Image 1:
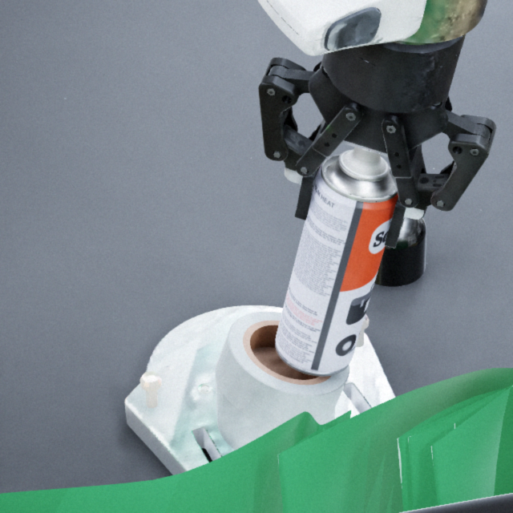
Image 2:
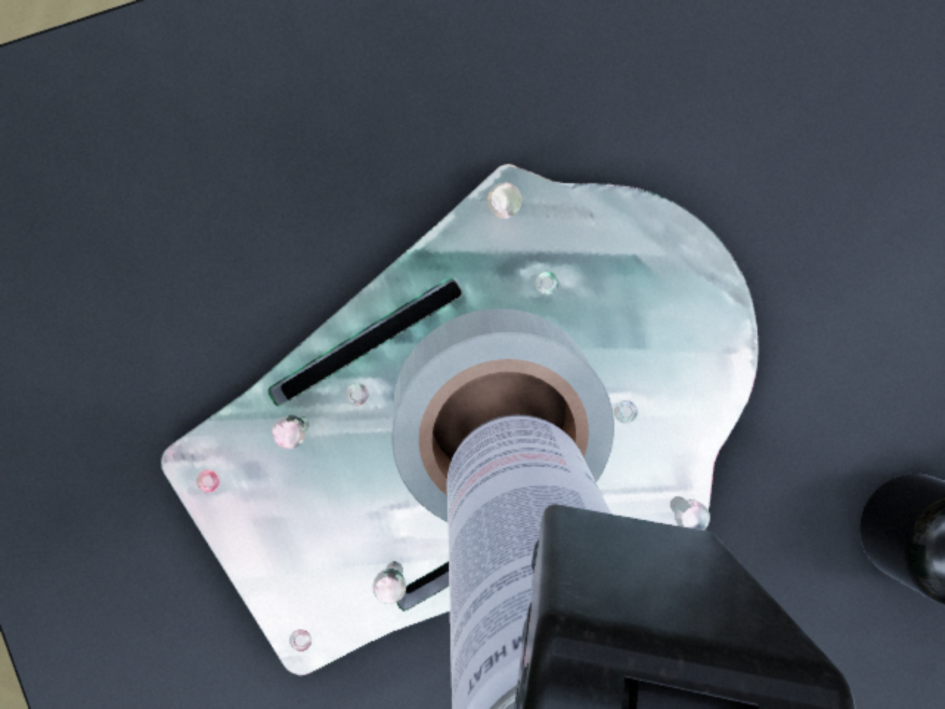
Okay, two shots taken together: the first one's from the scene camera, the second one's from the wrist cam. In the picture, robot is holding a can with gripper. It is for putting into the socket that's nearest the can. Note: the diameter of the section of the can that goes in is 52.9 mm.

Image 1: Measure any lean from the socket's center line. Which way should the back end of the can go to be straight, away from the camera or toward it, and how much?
Away from the camera, 3 degrees.
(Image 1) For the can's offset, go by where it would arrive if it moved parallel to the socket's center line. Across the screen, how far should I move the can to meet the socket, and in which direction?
14.3 mm to the left
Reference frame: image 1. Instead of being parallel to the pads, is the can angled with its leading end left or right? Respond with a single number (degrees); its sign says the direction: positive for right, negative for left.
0
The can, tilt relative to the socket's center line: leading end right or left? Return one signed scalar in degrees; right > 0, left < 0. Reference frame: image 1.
6
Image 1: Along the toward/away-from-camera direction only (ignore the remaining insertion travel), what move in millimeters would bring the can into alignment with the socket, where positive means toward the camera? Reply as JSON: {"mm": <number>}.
{"mm": 6.5}
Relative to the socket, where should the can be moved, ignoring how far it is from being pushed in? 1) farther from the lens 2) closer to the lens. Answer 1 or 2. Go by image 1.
2
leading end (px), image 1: [313, 351]
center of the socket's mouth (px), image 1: [289, 351]
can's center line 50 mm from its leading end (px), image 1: [329, 292]
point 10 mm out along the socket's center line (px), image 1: [294, 340]
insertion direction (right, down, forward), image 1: [-0.30, 0.78, 0.55]
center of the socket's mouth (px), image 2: [504, 439]
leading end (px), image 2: [515, 478]
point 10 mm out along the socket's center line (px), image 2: [507, 451]
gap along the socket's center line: 3.4 mm
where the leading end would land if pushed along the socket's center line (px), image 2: [514, 473]
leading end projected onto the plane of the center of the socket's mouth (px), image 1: [311, 355]
